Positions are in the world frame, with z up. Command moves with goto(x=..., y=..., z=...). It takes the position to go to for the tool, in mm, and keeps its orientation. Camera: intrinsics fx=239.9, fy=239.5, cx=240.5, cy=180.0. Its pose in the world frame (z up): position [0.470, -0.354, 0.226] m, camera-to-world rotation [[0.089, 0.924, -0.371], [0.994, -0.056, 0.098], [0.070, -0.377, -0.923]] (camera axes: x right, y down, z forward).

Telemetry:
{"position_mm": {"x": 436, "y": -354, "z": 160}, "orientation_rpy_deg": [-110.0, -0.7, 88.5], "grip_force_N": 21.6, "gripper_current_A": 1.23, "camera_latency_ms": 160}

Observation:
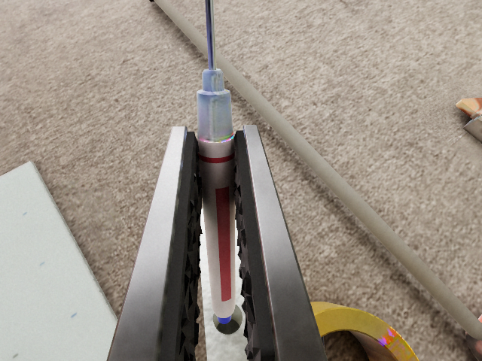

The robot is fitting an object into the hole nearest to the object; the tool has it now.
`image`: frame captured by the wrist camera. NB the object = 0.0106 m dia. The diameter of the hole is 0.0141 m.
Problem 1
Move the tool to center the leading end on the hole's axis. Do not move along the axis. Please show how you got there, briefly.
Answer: Now at {"x": 436, "y": -354, "z": 160}
Move by {"x": 0, "y": 2, "z": 0}
x: 436 + 0 = 436
y: -354 + 2 = -352
z: 160 + 0 = 160
So: goto(x=436, y=-352, z=160)
